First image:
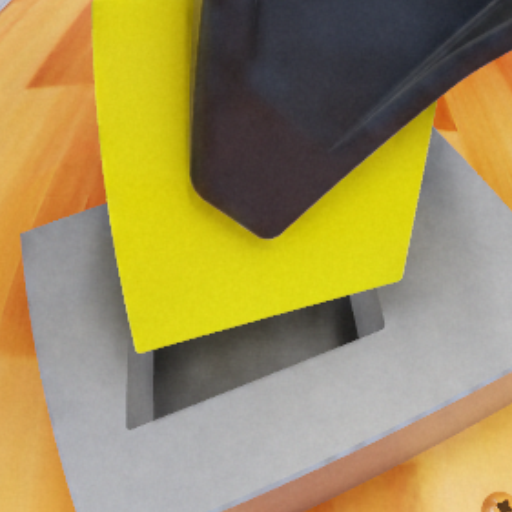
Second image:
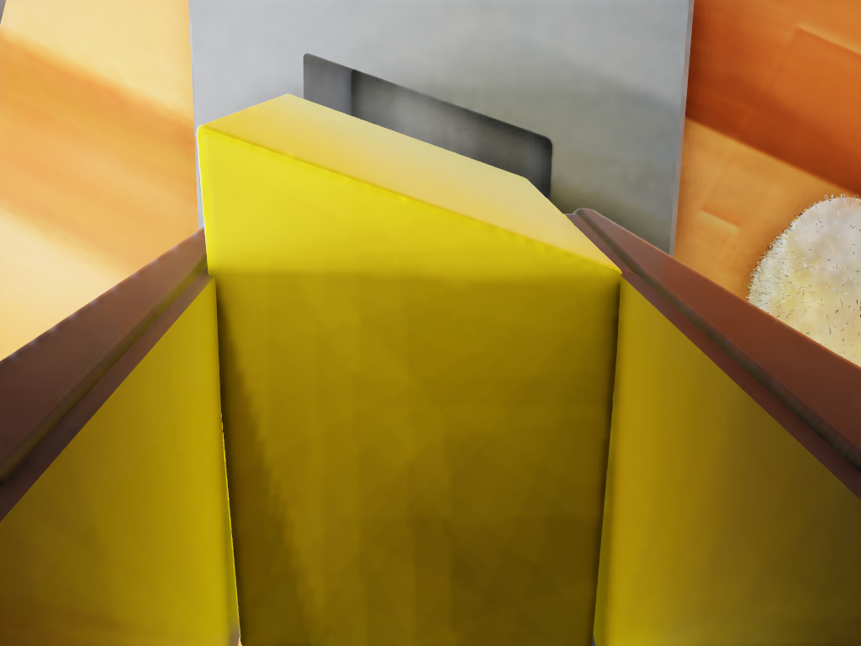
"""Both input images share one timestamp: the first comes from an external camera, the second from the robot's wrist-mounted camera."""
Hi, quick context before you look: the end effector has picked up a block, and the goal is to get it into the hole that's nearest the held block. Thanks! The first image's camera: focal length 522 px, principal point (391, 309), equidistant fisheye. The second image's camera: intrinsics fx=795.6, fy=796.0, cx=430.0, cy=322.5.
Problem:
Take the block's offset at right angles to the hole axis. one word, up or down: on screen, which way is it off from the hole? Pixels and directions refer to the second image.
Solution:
down
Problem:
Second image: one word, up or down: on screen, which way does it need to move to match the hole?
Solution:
up
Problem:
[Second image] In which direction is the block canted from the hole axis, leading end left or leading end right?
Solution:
left
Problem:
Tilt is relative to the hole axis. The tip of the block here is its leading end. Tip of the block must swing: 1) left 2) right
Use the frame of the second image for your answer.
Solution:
2
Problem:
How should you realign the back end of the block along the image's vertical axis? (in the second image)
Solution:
Tilt it up
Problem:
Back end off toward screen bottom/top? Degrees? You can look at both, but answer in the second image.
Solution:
Toward screen bottom, 7°
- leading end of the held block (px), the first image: (273, 254)
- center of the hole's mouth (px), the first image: (253, 287)
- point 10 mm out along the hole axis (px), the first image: (251, 245)
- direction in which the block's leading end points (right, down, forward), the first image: [-0.15, 0.77, 0.62]
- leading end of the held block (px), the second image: (410, 305)
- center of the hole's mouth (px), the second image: (422, 268)
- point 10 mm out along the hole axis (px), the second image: (402, 280)
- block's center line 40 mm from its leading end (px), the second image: (418, 475)
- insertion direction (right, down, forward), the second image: [0.22, -0.20, 0.96]
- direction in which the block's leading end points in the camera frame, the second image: [-0.04, -0.32, 0.95]
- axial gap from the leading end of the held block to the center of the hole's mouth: 6 mm
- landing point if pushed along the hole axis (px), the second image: (422, 296)
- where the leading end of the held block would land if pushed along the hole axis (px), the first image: (272, 280)
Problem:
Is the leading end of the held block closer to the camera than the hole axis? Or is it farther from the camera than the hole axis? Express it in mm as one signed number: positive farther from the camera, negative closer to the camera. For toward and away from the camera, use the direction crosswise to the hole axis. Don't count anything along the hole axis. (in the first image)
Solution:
1
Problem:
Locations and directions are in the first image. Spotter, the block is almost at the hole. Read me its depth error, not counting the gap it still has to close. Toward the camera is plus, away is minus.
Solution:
-1 mm
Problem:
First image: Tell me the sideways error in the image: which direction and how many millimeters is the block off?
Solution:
Right, 3 mm
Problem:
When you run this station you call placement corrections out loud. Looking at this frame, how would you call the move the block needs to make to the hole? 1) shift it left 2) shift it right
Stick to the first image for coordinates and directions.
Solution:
1
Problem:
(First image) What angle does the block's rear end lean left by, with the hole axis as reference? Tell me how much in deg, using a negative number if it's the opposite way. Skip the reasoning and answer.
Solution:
-1
